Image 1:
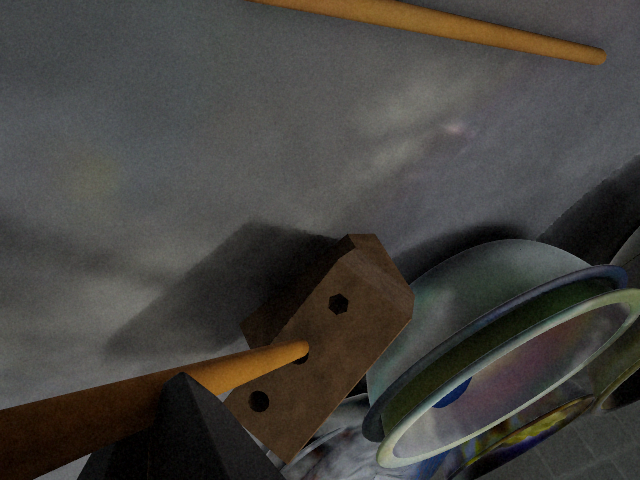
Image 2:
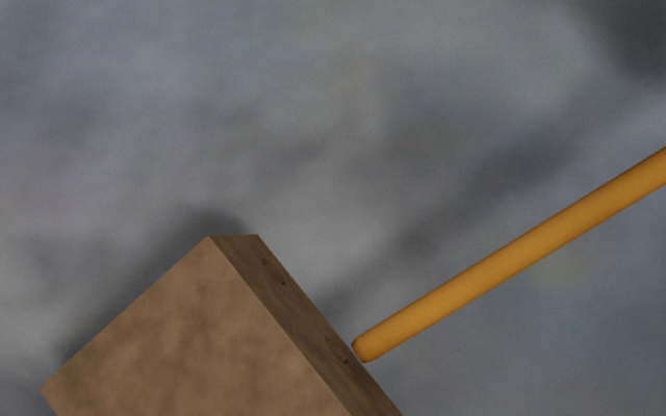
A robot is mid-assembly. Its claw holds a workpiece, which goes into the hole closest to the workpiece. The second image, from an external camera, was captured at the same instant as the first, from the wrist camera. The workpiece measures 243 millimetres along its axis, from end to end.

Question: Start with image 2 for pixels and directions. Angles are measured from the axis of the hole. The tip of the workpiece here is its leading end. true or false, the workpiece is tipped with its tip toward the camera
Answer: true
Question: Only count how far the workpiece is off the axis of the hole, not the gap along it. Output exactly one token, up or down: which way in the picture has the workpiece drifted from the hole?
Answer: down
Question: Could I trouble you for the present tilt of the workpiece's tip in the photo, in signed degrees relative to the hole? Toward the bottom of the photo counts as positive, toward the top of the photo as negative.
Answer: -9°
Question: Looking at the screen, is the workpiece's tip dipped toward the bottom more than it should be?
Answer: No
